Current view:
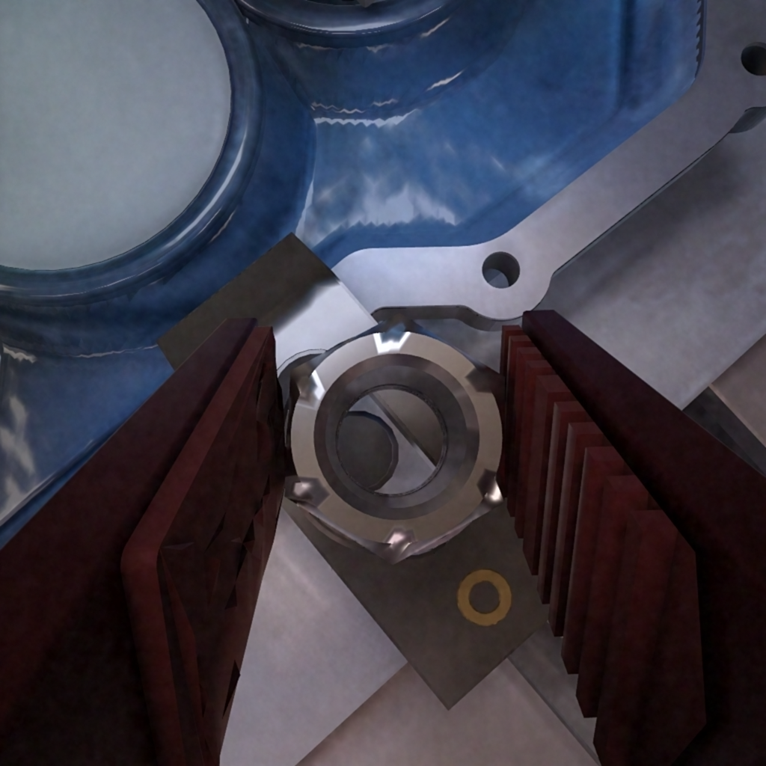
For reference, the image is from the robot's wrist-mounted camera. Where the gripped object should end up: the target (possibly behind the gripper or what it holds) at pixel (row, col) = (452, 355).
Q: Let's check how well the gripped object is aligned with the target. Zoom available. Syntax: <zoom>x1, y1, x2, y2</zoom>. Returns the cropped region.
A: <zoom>290, 280, 610, 600</zoom>
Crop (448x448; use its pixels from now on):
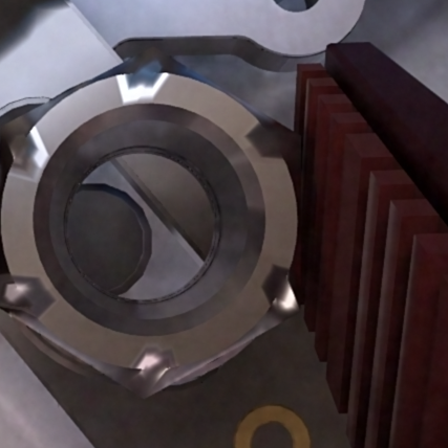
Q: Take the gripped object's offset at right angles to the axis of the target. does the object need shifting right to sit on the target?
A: no
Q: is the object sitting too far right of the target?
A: yes
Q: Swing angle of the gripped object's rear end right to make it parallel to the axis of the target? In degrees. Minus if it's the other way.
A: -1
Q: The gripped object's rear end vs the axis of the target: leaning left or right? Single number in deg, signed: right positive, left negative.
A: 1
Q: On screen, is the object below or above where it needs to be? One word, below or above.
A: above
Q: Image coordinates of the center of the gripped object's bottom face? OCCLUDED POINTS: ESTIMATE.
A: (140, 225)
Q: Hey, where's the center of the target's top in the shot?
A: (92, 241)
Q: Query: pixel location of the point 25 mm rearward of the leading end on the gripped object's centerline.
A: (149, 217)
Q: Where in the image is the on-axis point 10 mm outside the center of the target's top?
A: (88, 241)
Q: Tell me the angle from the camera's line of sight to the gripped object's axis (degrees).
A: 2 deg
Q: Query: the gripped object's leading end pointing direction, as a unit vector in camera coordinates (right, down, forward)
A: [-0.01, 0.12, 0.99]
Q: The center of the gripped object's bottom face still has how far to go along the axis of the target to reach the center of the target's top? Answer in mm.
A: Hard to tell from nearly end-on: probably 13 to 24 mm. A side view would help.
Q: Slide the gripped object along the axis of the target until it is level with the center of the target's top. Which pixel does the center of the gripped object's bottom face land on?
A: (138, 229)
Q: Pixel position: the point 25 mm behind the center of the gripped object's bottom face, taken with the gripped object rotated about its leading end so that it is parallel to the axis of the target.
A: (145, 216)
